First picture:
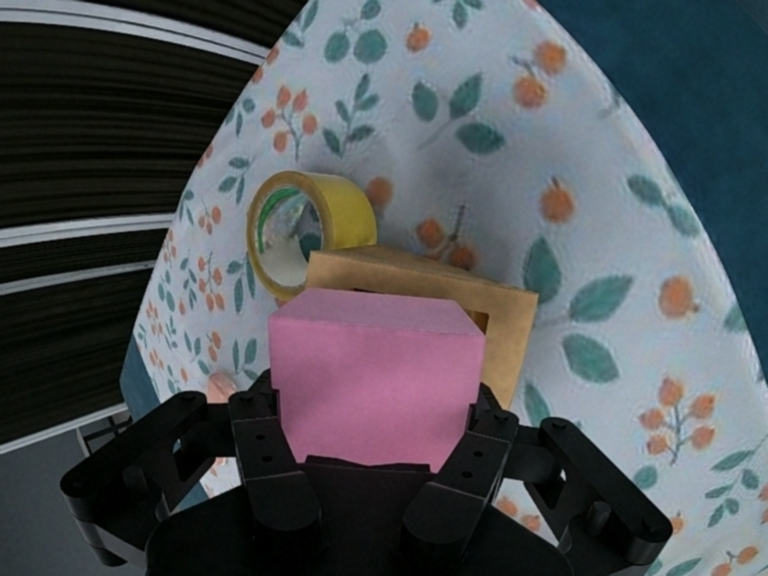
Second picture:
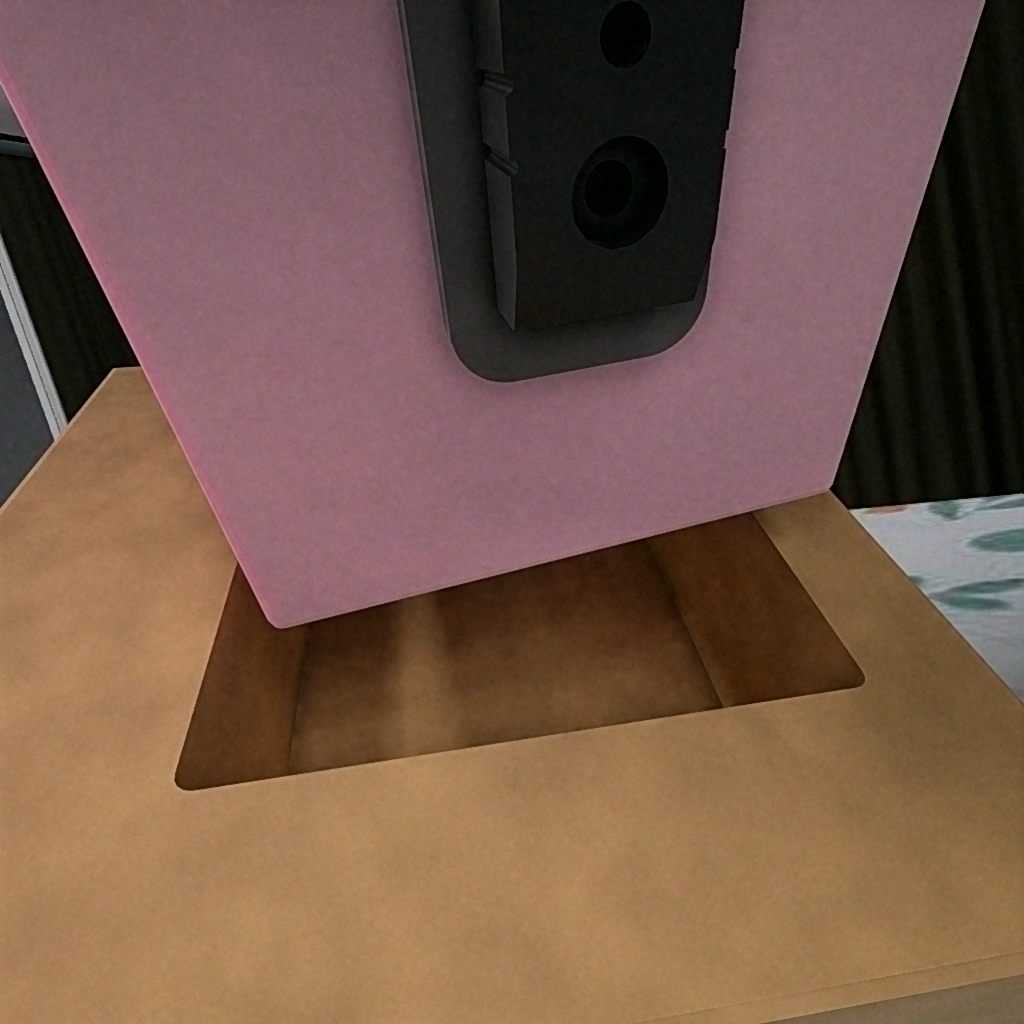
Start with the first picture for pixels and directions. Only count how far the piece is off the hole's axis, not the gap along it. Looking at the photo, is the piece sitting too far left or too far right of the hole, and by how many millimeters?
Too far left, 15.4 mm
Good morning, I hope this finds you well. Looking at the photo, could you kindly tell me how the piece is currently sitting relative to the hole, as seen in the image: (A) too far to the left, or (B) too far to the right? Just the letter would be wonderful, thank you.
A
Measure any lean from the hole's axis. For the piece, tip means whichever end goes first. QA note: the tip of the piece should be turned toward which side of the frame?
Left
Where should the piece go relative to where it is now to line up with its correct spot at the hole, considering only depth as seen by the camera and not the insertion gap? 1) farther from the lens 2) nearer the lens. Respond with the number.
1
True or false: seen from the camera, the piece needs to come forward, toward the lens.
False
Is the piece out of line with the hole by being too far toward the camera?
Yes
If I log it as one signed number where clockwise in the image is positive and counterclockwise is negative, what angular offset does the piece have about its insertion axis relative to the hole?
-6°
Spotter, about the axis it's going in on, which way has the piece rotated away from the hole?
Counterclockwise
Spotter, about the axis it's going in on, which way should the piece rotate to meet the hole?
Clockwise
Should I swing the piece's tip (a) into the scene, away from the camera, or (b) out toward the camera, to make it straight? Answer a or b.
a
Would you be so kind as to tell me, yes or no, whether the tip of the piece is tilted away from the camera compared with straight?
No
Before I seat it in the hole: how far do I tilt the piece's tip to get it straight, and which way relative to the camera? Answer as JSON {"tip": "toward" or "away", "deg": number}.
{"tip": "away", "deg": 4}
